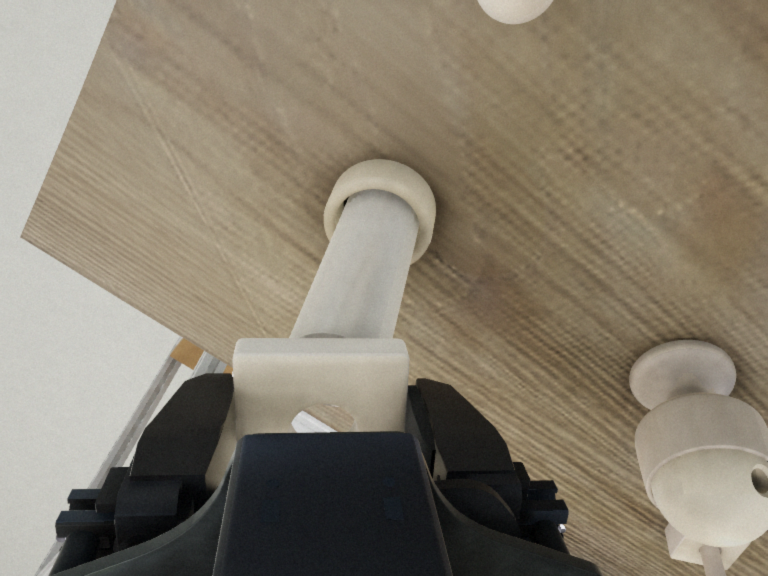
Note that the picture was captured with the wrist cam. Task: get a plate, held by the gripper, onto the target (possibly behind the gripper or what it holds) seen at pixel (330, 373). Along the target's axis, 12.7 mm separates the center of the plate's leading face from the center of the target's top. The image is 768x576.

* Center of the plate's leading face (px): [321, 412]
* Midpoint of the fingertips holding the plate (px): [321, 408]
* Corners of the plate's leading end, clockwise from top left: [236, 336], [405, 335], [396, 479], [242, 484]
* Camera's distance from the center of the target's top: 18.4 cm
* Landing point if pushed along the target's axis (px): [331, 378]

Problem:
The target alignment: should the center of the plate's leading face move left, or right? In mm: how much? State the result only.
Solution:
0.6 mm left

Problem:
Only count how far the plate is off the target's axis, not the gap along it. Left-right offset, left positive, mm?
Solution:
-0.6 mm

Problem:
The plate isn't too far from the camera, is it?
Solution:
Yes, it is.

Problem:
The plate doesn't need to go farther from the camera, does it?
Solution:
No, it doesn't.

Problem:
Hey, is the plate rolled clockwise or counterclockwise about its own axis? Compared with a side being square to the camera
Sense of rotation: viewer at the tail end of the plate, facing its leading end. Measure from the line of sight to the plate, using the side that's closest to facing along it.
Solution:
Clockwise

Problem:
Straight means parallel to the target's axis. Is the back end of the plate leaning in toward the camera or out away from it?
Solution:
toward

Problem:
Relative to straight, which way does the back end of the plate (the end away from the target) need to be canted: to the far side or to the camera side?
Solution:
Far side
